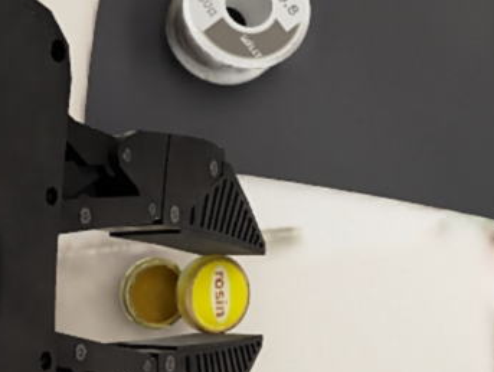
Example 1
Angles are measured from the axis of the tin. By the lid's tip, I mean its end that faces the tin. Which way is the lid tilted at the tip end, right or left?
Left
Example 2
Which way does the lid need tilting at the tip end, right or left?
Right
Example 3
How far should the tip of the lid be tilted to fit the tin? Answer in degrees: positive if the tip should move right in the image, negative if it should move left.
+15°
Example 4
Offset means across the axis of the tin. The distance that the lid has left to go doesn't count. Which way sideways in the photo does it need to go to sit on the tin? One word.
left
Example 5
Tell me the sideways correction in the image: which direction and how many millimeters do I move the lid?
Left, 16 mm
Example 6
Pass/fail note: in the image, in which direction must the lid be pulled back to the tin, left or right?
Left
